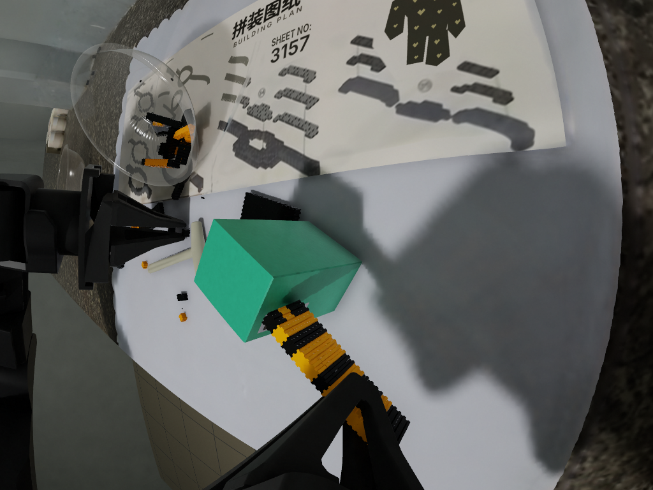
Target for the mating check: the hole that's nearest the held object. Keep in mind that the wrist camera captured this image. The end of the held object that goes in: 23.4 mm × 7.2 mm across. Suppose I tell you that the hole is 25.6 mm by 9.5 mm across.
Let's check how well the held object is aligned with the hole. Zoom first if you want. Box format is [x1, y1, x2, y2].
[170, 260, 350, 440]
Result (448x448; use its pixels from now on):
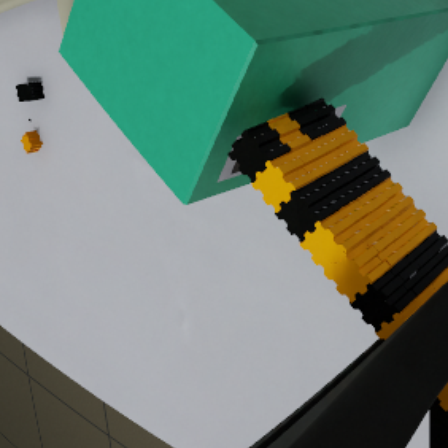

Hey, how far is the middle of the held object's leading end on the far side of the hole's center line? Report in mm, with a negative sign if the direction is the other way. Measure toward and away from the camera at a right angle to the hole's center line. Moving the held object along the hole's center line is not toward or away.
-13.4

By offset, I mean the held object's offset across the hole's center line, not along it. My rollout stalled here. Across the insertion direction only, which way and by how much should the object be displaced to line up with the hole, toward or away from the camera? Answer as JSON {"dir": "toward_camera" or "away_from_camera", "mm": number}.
{"dir": "away_from_camera", "mm": 13.4}

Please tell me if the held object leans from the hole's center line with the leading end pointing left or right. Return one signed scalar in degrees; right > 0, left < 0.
+6

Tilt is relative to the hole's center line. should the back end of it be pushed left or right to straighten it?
right

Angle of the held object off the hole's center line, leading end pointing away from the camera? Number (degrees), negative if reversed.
-13
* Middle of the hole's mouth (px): (285, 141)
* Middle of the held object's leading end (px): (276, 123)
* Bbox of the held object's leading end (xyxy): [225, 96, 323, 152]
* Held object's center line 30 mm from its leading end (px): (386, 255)
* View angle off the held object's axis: 77°
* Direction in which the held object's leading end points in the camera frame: [-0.65, -0.71, 0.28]
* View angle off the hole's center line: 66°
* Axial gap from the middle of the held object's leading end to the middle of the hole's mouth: 2.3 mm
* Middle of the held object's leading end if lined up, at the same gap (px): (293, 149)
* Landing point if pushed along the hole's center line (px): (268, 114)
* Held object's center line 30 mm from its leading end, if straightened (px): (397, 238)
